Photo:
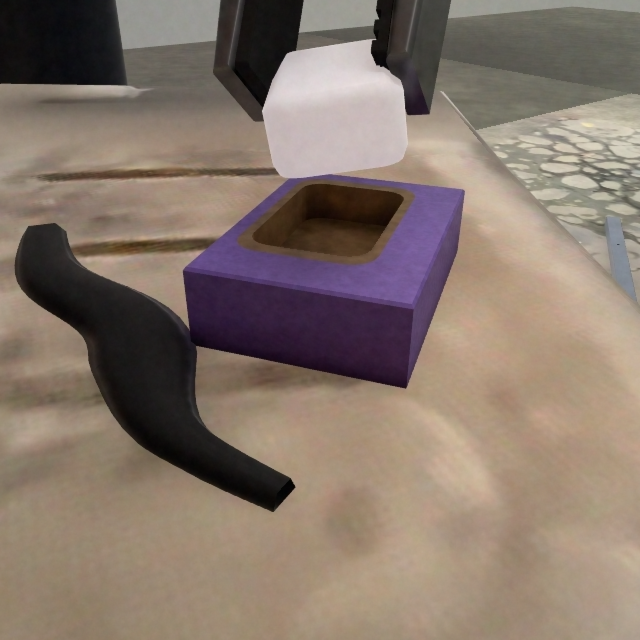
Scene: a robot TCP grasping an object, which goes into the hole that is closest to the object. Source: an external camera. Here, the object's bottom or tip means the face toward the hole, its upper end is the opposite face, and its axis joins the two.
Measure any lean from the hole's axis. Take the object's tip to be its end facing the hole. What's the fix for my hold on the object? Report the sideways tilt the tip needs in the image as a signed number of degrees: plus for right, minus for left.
-9°
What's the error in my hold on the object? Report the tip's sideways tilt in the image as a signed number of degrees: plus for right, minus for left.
9°
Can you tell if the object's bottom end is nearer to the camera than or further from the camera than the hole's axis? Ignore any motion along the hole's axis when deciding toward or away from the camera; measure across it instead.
nearer
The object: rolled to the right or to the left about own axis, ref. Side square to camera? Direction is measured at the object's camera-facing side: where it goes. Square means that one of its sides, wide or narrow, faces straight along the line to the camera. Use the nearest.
left
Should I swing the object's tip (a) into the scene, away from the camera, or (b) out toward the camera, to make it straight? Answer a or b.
b
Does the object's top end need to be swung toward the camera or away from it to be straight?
The top end needs to be swung away from the camera.
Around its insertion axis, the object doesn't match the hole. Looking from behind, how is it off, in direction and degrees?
Counter-clockwise by 17°
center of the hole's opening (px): (333, 215)
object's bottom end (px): (341, 142)
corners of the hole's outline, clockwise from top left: (244, 241), (308, 181), (408, 193), (365, 259)
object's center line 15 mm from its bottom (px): (331, 69)
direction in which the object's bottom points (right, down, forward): [0.15, 0.82, 0.56]
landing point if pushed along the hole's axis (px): (339, 223)
